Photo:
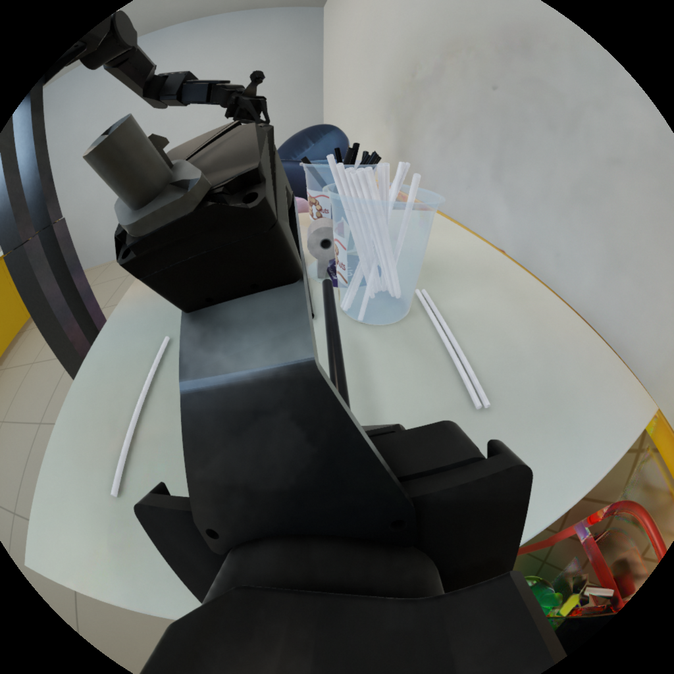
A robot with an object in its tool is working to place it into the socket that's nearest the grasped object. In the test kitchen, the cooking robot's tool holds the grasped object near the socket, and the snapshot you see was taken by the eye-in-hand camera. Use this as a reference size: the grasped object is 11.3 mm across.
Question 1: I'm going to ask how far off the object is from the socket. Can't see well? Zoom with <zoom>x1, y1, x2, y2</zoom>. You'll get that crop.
<zoom>300, 220, 400, 320</zoom>
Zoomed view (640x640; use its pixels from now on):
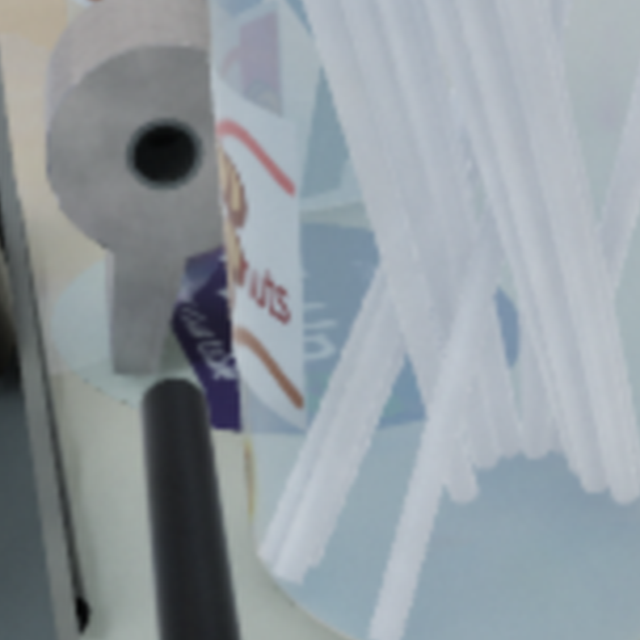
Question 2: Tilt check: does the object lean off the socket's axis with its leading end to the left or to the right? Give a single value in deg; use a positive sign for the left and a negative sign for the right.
-1
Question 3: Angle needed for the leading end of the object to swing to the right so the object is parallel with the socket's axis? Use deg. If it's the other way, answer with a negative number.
-1
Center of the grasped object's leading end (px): (173, 408)
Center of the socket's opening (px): (164, 154)
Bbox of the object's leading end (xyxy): [139, 378, 208, 437]
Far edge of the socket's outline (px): (169, 183)
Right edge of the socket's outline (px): (196, 149)
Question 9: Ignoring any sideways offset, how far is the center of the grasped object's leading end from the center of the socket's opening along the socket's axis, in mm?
Can't tell exactly from this far: about 95 to 135 mm. A closer look would settle it.
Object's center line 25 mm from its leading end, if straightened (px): (184, 488)
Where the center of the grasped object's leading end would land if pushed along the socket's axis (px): (138, 159)
